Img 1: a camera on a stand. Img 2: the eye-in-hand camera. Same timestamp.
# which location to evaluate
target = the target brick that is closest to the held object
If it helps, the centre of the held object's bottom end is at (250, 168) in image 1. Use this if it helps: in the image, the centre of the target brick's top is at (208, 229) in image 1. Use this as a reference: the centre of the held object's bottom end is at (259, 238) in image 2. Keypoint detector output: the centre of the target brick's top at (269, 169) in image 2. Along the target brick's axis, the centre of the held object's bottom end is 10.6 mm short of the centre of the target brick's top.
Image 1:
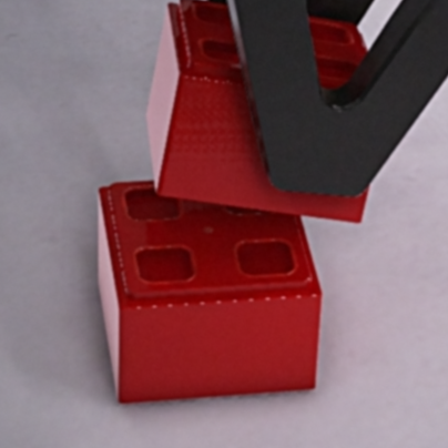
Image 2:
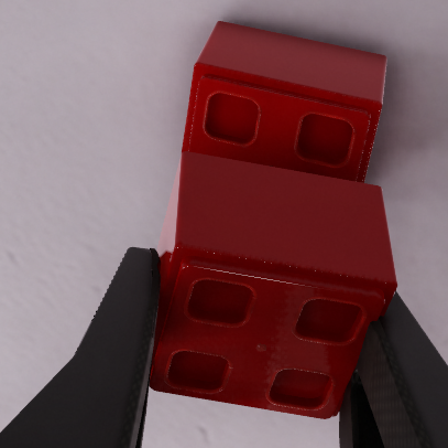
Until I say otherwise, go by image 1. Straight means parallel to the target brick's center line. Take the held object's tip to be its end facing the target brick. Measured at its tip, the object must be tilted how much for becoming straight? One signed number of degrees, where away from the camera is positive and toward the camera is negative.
+13°
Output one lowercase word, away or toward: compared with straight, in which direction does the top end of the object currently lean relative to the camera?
away
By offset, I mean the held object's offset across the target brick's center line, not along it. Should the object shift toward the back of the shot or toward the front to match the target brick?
Toward the front
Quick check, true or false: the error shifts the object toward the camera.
False
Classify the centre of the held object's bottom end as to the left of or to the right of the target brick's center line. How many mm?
Right, 6.2 mm
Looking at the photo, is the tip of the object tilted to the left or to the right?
To the left.
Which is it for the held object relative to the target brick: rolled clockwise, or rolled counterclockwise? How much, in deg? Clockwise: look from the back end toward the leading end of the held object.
Clockwise, 5°
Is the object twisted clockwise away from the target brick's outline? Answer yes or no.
Yes
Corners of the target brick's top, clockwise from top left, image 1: (106, 180), (284, 170), (314, 280), (126, 293)
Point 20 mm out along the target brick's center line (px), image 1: (211, 123)
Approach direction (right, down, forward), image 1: [-0.06, 0.80, 0.60]
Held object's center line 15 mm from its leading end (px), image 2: (260, 314)
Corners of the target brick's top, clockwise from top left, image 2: (198, 75), (373, 113), (339, 260), (176, 220)
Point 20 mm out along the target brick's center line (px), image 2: (250, 236)
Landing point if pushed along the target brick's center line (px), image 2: (269, 203)
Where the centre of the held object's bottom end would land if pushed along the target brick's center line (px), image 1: (248, 223)
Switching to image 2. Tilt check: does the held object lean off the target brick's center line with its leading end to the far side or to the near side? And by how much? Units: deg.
Near side, 10°
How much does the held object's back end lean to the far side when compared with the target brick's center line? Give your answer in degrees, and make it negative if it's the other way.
10
